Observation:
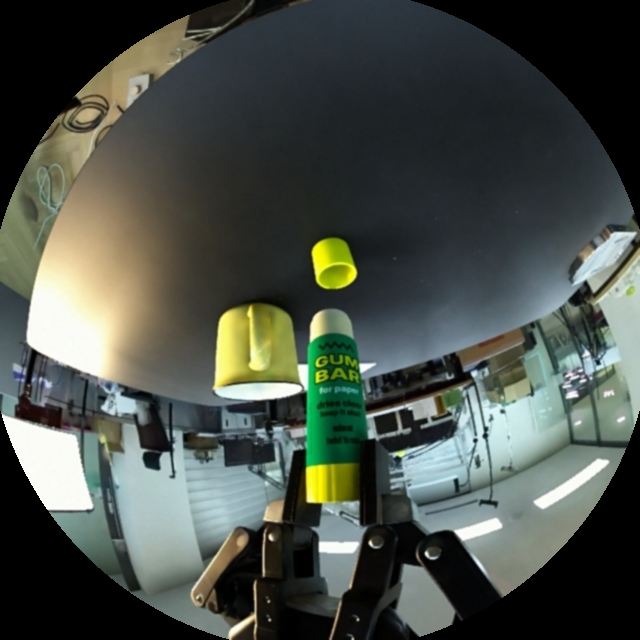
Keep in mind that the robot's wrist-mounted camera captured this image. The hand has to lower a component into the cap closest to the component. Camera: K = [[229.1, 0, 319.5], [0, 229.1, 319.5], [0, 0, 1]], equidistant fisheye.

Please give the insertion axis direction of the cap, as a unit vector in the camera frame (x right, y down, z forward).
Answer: [-0.14, -0.87, 0.47]
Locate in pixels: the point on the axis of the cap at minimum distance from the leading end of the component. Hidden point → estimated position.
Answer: (346, 317)
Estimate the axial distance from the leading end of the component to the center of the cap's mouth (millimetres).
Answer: 35.2
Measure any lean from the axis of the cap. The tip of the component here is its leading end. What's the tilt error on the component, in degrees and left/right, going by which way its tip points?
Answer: 4.4° right
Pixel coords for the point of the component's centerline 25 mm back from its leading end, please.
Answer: (332, 350)
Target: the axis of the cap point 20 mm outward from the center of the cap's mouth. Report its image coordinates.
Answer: (342, 298)
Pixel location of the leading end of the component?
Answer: (330, 321)
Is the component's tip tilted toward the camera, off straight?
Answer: No.
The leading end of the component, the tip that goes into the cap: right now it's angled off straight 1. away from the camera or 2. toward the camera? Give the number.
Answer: 1
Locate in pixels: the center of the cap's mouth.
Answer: (336, 276)
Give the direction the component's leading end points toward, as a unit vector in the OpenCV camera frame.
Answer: [-0.01, -0.71, 0.70]
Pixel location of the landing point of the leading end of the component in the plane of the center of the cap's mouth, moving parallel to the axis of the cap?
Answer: (322, 280)
